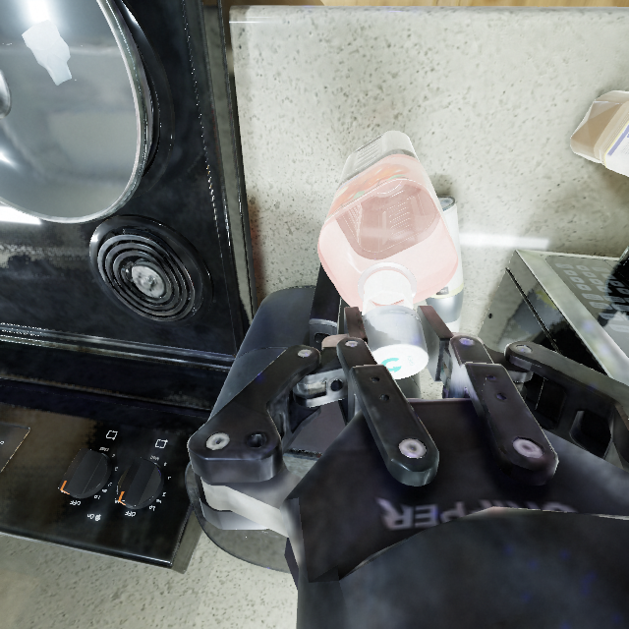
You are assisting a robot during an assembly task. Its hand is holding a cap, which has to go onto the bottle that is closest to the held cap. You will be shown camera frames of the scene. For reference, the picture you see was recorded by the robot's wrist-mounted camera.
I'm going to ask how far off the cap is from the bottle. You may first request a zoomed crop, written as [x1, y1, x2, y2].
[320, 270, 430, 380]
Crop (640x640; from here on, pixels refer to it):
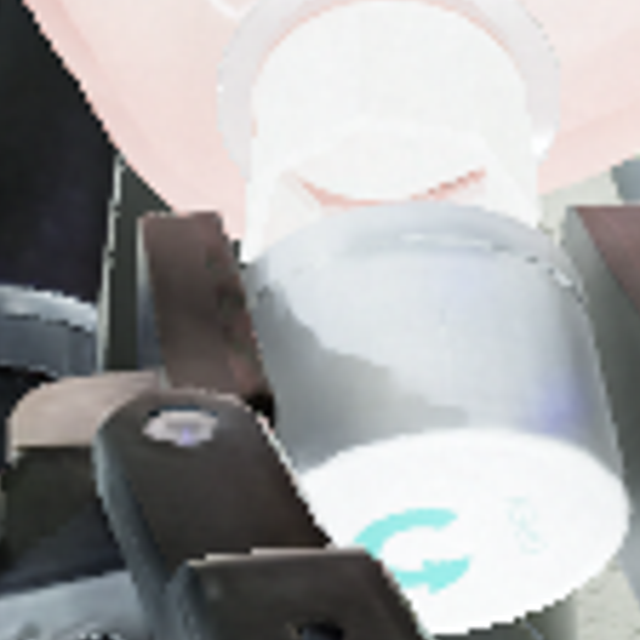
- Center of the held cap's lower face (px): (396, 318)
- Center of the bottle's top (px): (386, 237)
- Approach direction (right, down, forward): [0.16, -0.59, 0.79]
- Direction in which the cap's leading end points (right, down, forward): [0.00, -0.76, 0.66]
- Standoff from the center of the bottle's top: 0.70 cm
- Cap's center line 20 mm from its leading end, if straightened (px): (400, 473)
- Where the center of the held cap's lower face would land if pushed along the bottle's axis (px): (395, 270)
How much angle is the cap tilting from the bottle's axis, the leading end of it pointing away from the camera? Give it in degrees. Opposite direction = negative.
-14
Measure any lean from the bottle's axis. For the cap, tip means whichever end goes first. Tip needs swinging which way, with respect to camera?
Away from the camera.
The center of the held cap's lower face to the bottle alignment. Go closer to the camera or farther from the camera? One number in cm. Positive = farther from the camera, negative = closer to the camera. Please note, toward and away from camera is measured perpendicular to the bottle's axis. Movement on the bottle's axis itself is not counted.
-0.36
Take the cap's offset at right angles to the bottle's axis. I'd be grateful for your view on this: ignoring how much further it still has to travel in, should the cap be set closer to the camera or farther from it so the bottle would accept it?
closer
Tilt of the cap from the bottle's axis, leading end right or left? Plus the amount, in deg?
Left, 7 deg
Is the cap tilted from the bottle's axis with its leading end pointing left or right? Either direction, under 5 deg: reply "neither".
Left
